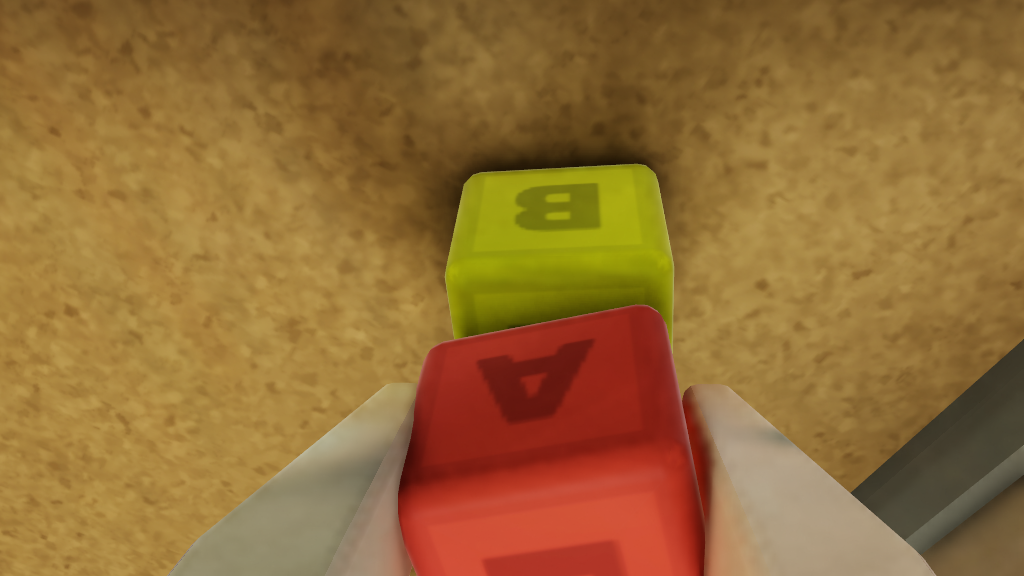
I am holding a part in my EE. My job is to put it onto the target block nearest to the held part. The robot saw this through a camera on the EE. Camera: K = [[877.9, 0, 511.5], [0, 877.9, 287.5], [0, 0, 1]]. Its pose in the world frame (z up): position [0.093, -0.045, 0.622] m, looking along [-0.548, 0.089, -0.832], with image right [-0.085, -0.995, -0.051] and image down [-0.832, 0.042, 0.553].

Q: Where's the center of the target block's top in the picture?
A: (562, 358)
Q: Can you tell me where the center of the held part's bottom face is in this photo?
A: (564, 412)
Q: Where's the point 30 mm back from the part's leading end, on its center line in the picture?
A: (563, 563)
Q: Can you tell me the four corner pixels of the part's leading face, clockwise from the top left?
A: (426, 340), (655, 296), (692, 479), (486, 511)
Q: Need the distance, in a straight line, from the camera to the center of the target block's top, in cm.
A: 13.7 cm
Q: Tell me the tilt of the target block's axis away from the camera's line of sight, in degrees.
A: 38 degrees
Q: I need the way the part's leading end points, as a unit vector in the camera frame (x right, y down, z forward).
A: [0.06, -0.47, 0.88]
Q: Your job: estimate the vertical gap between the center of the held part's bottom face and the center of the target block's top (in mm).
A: 9 mm
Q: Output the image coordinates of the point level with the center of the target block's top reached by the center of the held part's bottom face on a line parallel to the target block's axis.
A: (564, 374)
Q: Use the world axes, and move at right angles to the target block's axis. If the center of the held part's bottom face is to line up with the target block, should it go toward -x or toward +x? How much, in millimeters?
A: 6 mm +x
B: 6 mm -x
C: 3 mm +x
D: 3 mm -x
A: C
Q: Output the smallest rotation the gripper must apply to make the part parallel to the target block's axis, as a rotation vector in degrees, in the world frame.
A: [0, -5, 0]
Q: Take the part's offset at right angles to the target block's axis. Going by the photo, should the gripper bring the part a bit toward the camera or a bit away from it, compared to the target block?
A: A bit toward the camera, 3 mm.
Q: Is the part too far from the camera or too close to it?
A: Too far from the camera, by 3 mm.
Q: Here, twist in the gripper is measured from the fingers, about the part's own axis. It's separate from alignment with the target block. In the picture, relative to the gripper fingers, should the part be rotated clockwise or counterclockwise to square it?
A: It should be rotated clockwise.
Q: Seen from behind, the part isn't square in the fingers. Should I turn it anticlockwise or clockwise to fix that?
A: clockwise
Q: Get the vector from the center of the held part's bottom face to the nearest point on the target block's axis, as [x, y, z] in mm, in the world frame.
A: [3.2, 0.1, 0.0]
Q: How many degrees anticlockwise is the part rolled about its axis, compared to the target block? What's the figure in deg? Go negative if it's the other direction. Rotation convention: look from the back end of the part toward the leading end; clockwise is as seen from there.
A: 10
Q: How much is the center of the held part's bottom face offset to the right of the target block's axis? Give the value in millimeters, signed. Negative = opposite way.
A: 0
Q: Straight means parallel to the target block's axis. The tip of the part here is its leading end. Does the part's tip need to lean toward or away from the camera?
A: It needs to lean toward the camera.
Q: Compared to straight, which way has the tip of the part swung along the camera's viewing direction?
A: Away from the camera
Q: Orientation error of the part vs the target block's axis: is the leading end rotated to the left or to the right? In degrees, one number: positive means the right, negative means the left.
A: 0
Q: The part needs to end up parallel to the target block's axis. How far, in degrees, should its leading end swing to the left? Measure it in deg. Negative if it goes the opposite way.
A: 0
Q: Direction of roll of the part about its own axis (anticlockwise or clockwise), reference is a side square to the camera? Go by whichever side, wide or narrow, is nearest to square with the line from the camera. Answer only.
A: anticlockwise
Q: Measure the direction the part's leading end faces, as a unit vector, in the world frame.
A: [-0.09, 0.00, -1.00]
